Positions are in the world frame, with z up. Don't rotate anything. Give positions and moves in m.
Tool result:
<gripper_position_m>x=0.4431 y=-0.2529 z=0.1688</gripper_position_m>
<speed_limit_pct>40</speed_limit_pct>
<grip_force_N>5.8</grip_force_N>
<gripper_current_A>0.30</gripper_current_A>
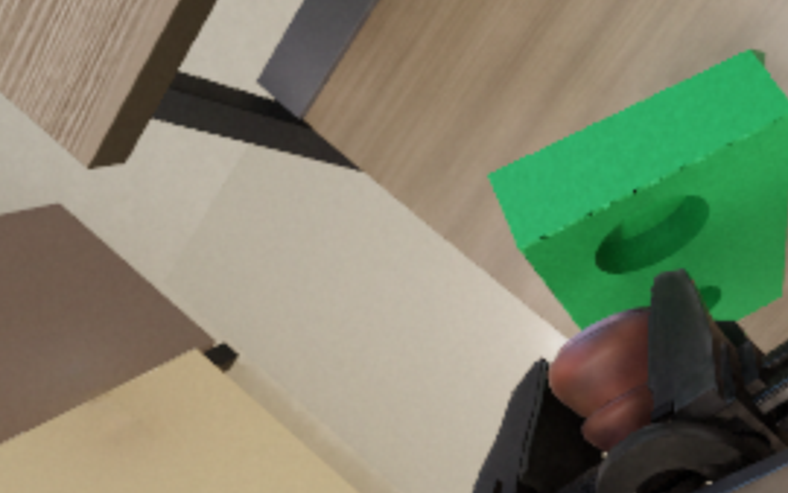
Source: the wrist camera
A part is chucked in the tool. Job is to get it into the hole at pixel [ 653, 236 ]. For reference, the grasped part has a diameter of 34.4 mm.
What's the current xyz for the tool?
x=0.4431 y=-0.2529 z=0.1688
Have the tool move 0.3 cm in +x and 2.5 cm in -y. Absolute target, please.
x=0.4461 y=-0.2779 z=0.1688
